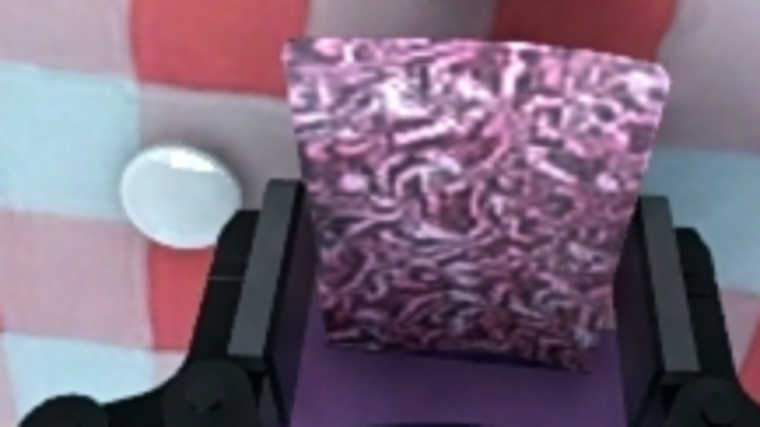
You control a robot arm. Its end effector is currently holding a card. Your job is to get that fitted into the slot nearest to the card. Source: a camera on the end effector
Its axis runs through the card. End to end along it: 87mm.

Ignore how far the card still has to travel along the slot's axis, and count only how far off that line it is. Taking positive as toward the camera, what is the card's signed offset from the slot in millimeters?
+2.6 mm
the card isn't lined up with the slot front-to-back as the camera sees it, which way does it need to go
back, away from the camera
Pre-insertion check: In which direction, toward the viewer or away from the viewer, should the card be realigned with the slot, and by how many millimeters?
Away from the viewer, 2.6 mm
